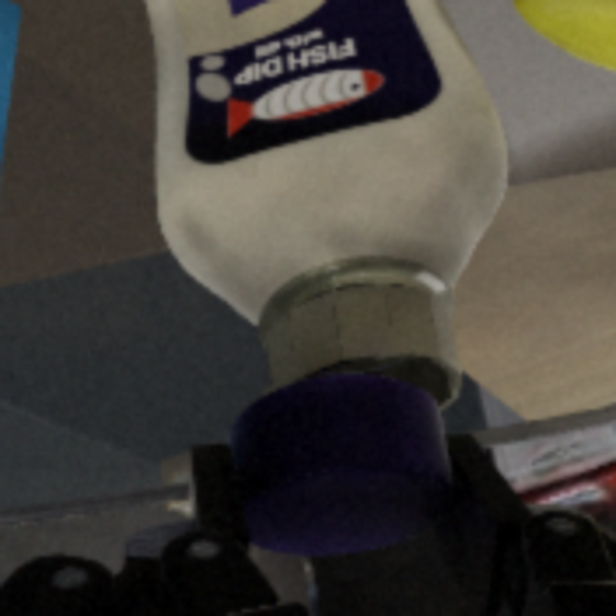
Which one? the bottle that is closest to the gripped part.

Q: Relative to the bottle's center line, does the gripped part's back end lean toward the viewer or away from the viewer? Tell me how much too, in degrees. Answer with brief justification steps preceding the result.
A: Leading end at (332, 430)
10 mm back along its center line: (339, 479)
If it were straight, that would be at (339, 480)
The difference has a component of 1.2 px toward the viewer
At about 1.87 px/mm, that's 1.2 / 1.87 = 0.6 mm
Its back end leans asin(0.6 / 10) = 3° that way, so its leading end points away from the viewer
=> Toward, 3°

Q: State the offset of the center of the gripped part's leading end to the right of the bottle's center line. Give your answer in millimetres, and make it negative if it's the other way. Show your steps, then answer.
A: Leading end at (332, 430), bottle at (369, 400)
Gap along the axis ≈ 4.9 mm
Pushed straight on, it lands at (329, 406)
Its miss has a component of 40.3 px to the left
Scale that way ≈ 5.3 px/mm
Offset = 40.3 / 5.3 = 7.6 mm
=> -7.6

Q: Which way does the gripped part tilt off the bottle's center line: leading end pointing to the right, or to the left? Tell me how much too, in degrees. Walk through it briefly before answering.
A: Leading end at (332, 430)
10 mm back along its center line: (339, 479)
If it were straight, that would be at (339, 480)
The difference has a component of 0.2 px to the left
At about 5.5 px/mm, that's 0.2 / 5.5 = 0.0 mm
Its back end leans asin(0.0 / 10) = 0° that way
=> 0°

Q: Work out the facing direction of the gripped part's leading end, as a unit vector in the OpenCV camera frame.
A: [-0.04, -0.85, 0.53]
